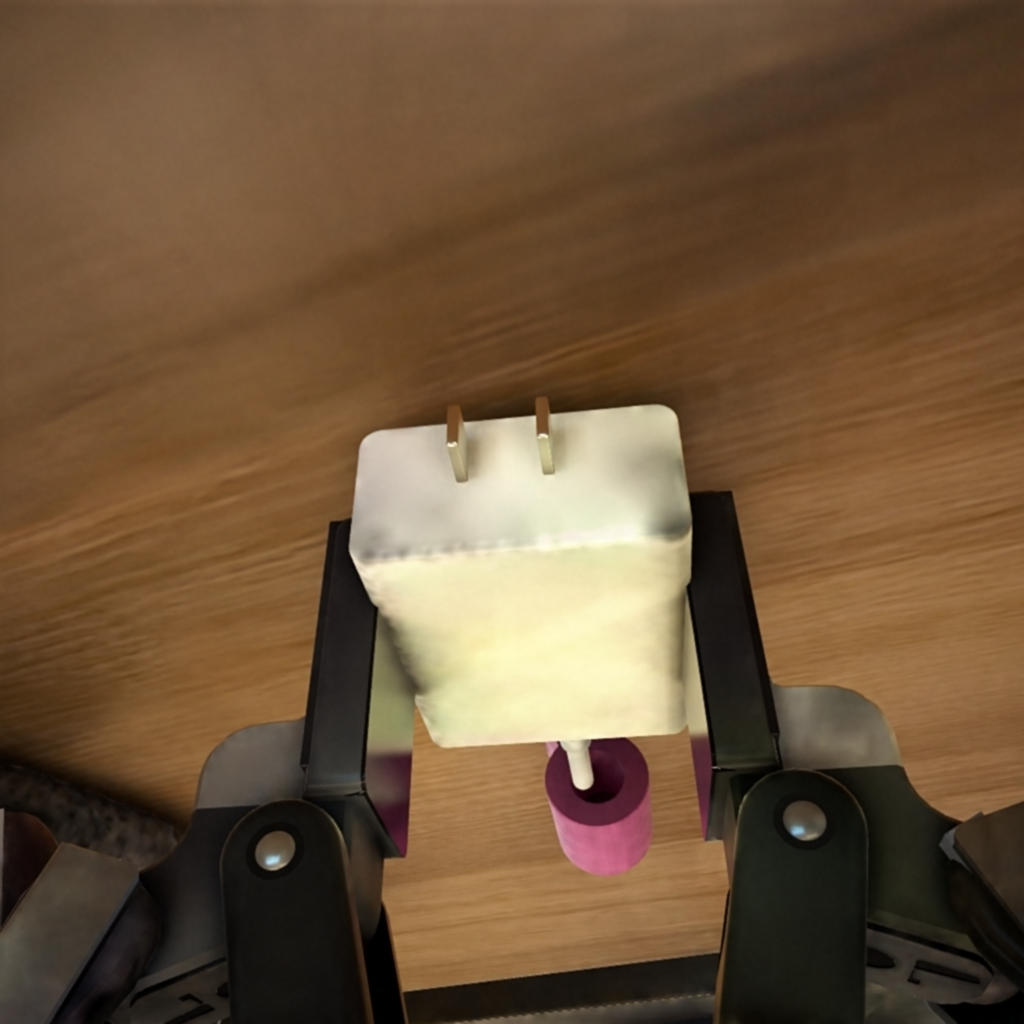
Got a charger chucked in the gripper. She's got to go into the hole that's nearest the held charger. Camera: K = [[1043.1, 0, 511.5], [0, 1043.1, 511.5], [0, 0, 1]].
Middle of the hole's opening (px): [596, 776]
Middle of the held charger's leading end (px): [583, 779]
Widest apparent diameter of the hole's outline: 56 px
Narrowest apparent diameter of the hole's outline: 52 px
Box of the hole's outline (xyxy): [568, 750, 624, 803]
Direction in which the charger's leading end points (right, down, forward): [0.13, 0.61, 0.79]
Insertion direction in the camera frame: [0.13, 0.61, 0.78]
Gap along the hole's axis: 4.8 mm
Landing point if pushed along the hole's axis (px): [585, 790]
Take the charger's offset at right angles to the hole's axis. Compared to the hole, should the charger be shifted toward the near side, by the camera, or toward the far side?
Toward the far side, 2.3 mm.
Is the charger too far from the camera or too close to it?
Too close to the camera, by 2.3 mm.
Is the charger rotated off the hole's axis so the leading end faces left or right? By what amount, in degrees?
0°
